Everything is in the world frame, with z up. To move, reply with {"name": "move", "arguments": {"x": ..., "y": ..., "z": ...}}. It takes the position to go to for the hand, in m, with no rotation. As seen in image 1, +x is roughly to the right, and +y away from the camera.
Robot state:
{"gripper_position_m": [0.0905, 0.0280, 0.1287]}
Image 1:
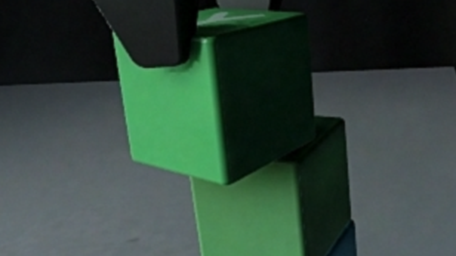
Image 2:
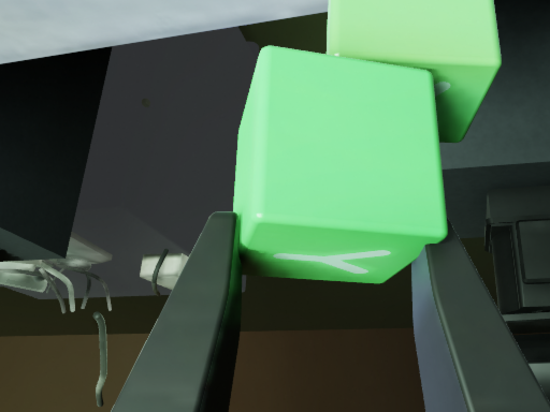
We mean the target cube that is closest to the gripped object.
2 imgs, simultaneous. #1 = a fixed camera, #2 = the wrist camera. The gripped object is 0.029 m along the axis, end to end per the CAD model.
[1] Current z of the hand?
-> 0.1287
